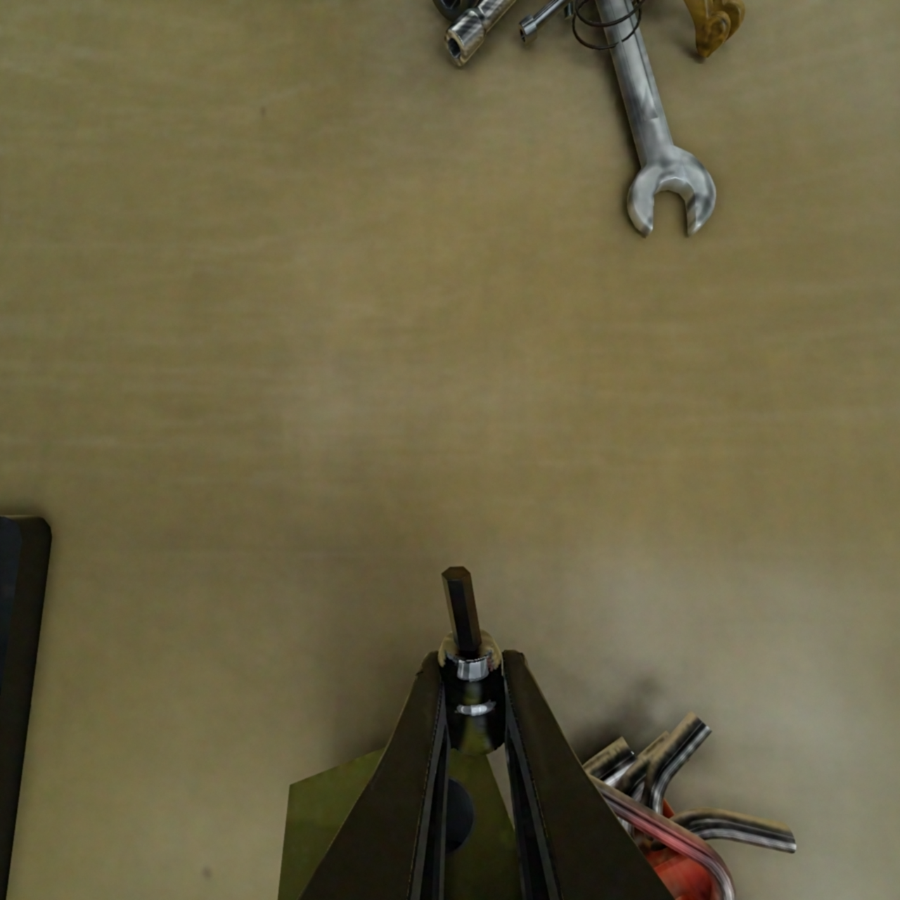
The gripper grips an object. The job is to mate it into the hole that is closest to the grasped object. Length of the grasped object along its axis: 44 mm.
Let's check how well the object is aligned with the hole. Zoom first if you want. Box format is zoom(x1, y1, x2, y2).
zoom(270, 470, 690, 890)
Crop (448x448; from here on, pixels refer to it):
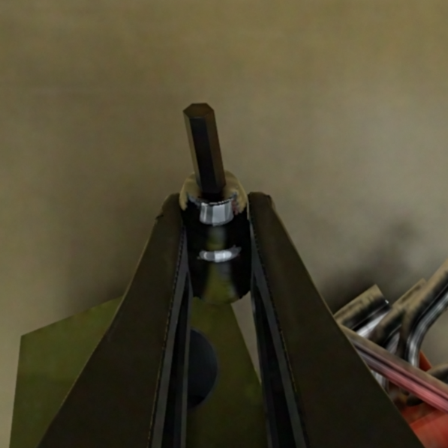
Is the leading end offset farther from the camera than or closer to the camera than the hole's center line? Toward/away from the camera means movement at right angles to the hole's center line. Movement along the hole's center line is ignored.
Farther
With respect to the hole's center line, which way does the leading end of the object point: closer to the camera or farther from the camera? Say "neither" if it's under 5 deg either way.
neither
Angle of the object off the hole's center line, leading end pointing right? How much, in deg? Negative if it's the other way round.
-1
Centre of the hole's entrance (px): (179, 364)
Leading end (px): (218, 273)
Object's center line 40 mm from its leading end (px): (202, 125)
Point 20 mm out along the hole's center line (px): (166, 303)
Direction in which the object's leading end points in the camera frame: [0.10, 0.95, 0.29]
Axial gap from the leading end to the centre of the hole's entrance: 17.8 mm
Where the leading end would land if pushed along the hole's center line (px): (226, 325)
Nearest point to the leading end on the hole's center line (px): (168, 310)
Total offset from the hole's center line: 13.1 mm
